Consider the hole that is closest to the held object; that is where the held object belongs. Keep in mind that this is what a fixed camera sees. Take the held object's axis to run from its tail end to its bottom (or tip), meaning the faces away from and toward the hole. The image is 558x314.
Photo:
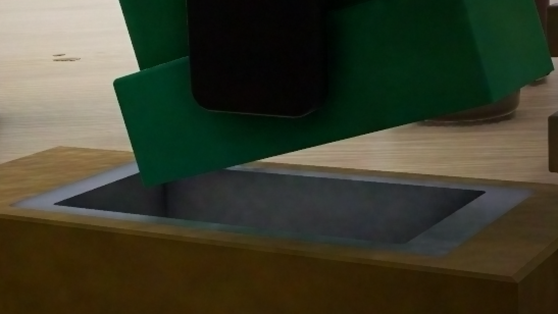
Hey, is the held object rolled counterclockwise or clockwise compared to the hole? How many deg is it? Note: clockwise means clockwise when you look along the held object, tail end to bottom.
1.4° counterclockwise
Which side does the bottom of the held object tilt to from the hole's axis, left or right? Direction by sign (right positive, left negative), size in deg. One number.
13.8
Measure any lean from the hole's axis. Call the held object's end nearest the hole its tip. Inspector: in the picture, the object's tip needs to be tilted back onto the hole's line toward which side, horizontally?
Left
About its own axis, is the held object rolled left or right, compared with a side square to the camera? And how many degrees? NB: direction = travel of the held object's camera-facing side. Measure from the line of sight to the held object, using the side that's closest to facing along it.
27.5° left
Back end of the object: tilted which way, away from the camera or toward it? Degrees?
Away from the camera, 6.9°
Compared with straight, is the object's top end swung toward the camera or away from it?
The top end is swung away from the camera.
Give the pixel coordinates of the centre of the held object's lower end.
(343, 130)
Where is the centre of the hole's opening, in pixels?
(263, 198)
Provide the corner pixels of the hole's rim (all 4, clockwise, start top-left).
(51, 204), (161, 164), (487, 191), (404, 244)
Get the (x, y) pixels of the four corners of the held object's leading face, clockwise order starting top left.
(142, 188), (234, 150), (556, 69), (492, 103)
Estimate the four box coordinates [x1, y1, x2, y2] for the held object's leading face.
[142, 69, 556, 188]
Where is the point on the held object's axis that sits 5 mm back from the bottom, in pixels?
(334, 101)
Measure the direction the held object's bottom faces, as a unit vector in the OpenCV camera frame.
[0.29, 0.96, 0.02]
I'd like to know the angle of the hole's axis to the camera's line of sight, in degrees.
76.0
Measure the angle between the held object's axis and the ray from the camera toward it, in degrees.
85.6
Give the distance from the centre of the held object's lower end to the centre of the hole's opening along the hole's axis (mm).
10.9
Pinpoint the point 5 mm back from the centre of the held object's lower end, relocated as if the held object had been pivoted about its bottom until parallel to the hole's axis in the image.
(342, 100)
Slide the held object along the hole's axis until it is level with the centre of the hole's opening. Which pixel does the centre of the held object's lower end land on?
(346, 194)
